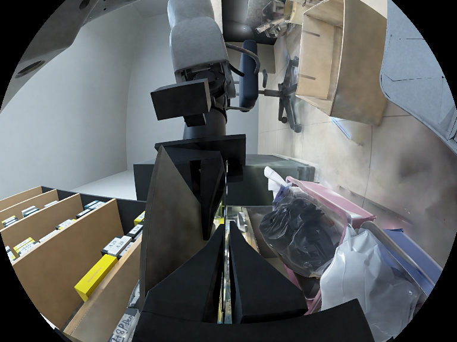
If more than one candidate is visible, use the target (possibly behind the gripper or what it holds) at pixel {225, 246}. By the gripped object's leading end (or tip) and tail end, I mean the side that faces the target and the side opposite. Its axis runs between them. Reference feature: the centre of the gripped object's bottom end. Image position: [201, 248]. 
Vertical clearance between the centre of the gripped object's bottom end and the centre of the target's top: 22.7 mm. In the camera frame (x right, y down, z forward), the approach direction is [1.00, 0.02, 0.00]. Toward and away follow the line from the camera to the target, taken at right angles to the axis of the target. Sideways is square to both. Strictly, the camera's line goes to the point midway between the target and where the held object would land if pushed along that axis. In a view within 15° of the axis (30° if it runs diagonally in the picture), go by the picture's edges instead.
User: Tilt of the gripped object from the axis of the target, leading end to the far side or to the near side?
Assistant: Near side

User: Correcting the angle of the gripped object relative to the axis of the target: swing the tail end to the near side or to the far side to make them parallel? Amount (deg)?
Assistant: Near side, 5 degrees

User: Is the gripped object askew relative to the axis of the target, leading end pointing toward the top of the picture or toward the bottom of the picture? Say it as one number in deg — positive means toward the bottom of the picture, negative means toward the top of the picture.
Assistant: -4
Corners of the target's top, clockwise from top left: [226, 153], [226, 225], [225, 278], [222, 318]
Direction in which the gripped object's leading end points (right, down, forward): [1.00, -0.08, -0.05]
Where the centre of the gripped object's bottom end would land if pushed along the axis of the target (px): [225, 249]
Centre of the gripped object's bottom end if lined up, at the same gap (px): [202, 245]
